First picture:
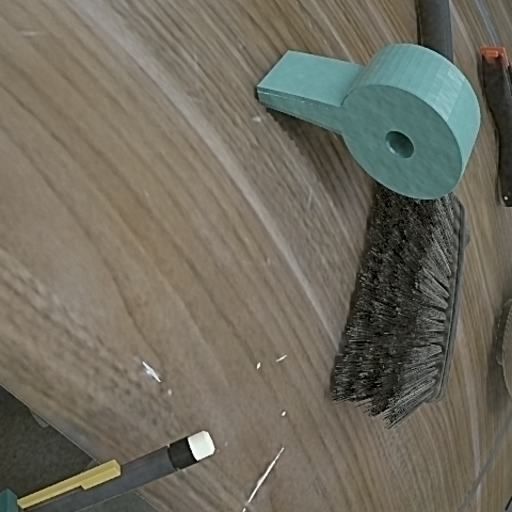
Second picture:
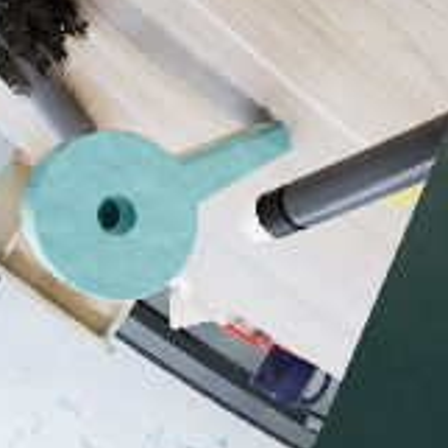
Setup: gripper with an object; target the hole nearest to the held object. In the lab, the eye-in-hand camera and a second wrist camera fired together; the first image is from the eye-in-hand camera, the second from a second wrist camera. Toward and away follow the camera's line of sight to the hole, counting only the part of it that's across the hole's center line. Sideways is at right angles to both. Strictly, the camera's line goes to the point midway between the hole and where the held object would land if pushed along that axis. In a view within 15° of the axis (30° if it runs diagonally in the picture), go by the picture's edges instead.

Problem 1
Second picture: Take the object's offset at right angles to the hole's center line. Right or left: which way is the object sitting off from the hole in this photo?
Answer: left

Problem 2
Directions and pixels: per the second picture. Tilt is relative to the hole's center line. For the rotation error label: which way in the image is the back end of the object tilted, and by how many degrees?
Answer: Right, 23°

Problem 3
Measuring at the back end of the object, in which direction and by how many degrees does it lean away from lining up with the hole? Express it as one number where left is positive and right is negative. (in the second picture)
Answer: -23°

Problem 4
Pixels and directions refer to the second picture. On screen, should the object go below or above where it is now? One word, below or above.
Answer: below

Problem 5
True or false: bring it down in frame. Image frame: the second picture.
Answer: True

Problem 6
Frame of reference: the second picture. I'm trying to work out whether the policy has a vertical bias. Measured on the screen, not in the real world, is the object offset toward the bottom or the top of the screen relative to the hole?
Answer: Top

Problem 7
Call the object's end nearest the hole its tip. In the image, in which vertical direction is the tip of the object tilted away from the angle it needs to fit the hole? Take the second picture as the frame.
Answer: Down

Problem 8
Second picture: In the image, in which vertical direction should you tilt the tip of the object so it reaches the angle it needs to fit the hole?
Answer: Up
